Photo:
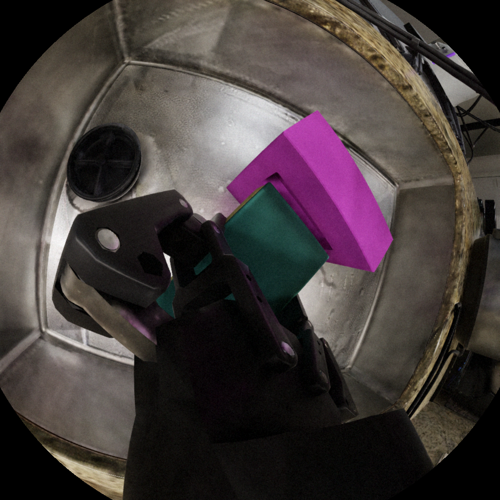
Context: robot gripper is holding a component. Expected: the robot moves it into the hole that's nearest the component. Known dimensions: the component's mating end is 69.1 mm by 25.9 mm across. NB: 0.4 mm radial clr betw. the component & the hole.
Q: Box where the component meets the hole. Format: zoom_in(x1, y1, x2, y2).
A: zoom_in(210, 140, 370, 300)
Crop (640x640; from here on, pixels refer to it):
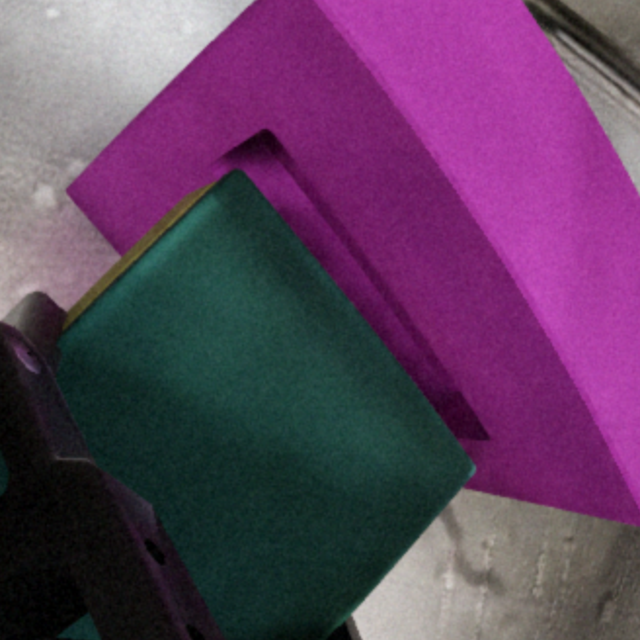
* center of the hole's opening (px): [353, 300]
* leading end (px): [340, 324]
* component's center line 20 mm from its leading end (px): [265, 405]
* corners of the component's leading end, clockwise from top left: [190, 187], [241, 163], [485, 467], [410, 444]
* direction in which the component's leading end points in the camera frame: [0.69, -0.72, 0.07]
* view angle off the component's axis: 71°
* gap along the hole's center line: 0.0063 m
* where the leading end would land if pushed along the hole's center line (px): [362, 301]
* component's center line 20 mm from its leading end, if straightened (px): [265, 401]
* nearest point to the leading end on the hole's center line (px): [332, 322]
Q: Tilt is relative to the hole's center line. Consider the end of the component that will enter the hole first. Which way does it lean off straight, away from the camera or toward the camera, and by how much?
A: Toward the camera, 6°
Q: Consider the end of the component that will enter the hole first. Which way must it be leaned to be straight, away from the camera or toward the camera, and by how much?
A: Away from the camera, 6°
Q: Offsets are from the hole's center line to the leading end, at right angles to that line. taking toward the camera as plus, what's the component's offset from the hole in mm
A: +2.1 mm
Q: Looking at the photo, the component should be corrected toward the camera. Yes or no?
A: No
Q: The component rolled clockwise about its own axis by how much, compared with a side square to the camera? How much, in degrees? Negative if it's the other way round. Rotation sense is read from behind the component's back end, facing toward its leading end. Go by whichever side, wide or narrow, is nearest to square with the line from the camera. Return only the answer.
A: 21
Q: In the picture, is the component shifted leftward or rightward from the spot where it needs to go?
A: It's shifted rightward.
